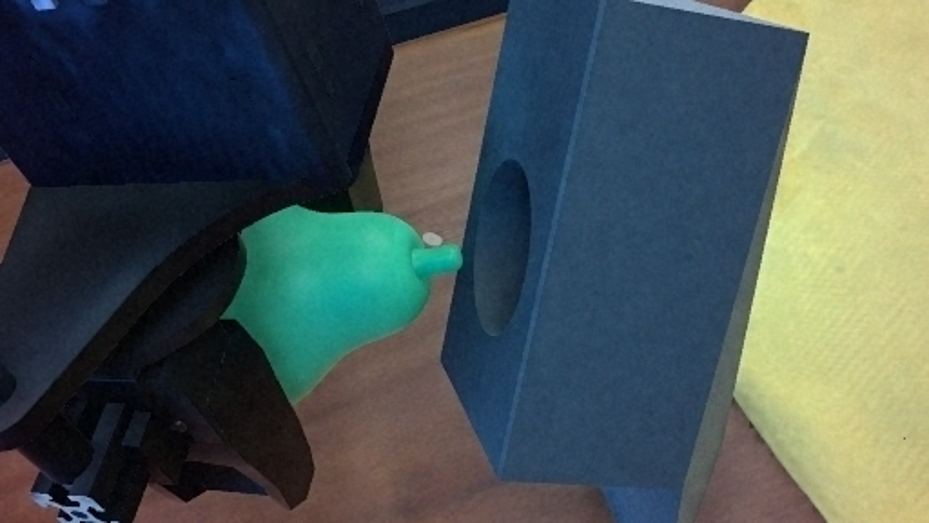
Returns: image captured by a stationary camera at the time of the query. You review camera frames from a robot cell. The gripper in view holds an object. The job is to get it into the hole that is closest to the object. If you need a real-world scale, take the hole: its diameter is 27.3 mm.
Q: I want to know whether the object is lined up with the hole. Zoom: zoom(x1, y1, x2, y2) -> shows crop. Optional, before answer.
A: zoom(150, 20, 610, 480)
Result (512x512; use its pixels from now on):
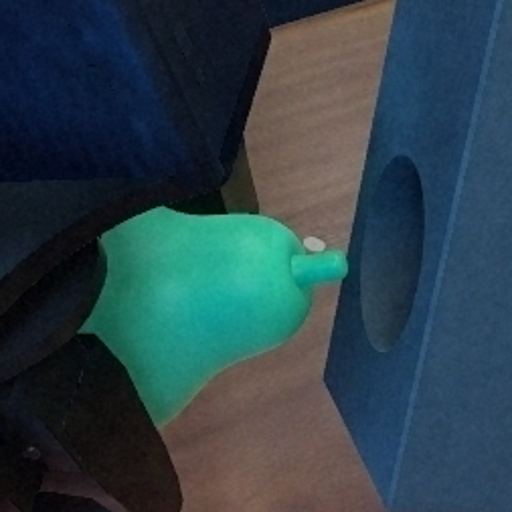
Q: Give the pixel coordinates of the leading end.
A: [344, 263]
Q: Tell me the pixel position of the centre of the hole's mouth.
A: [390, 252]
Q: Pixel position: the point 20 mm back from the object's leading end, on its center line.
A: [219, 289]
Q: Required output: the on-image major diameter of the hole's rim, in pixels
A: 198 px
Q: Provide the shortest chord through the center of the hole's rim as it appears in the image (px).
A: 60 px
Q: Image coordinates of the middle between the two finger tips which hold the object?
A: [162, 379]
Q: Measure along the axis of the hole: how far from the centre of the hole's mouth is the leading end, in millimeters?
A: 3 mm
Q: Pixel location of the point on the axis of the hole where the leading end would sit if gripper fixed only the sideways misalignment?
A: [368, 250]
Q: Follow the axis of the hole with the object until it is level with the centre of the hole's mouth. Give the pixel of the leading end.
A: [365, 265]
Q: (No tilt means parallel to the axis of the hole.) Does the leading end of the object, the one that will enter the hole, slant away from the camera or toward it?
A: toward
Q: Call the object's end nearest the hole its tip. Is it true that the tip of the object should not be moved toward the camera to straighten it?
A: Yes
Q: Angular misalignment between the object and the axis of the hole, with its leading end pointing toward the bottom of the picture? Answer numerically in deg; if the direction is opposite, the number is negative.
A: -17
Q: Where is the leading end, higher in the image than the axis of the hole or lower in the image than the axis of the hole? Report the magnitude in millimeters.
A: lower, 2 mm
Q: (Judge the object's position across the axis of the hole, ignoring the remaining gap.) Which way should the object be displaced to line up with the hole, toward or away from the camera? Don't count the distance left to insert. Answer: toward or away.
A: toward
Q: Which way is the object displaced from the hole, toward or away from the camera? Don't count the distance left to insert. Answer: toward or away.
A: away
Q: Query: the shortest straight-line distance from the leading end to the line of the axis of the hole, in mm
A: 11 mm
